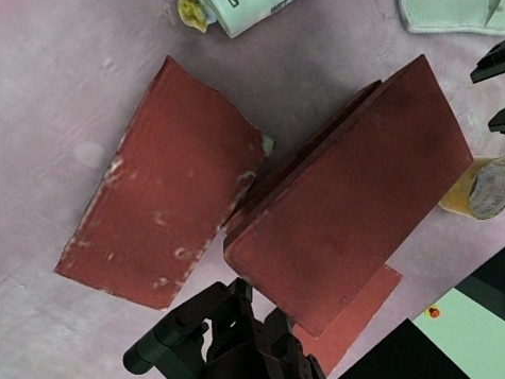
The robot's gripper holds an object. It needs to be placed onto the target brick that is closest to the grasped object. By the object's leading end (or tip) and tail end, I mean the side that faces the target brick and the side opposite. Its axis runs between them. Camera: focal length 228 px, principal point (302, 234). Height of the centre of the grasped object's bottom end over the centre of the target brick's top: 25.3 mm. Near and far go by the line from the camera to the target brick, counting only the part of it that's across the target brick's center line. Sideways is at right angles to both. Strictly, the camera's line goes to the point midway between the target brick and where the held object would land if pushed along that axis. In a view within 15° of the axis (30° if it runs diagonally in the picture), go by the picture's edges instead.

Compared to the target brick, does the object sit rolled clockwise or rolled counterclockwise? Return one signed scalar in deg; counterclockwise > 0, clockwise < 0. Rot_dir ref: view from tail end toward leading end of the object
1
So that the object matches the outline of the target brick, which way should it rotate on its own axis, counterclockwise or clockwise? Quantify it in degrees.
Clockwise, 1°
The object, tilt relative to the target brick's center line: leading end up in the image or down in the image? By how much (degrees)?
Down, 11°
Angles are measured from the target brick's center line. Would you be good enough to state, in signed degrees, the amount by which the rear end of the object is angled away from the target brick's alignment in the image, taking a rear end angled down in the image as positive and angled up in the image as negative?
-11°
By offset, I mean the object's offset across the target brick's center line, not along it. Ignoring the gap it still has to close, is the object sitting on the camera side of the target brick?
No
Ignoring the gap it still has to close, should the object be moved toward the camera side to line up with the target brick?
Yes
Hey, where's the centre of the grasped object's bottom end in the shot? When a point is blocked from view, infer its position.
(341, 198)
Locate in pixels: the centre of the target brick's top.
(328, 193)
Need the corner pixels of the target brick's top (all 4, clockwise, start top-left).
(215, 225), (381, 75), (426, 165), (285, 288)
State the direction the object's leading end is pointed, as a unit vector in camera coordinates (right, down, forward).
[-0.34, -0.17, 0.93]
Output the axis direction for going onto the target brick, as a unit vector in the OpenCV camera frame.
[-0.24, -0.34, 0.91]
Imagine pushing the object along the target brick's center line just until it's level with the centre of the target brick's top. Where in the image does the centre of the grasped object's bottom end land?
(332, 194)
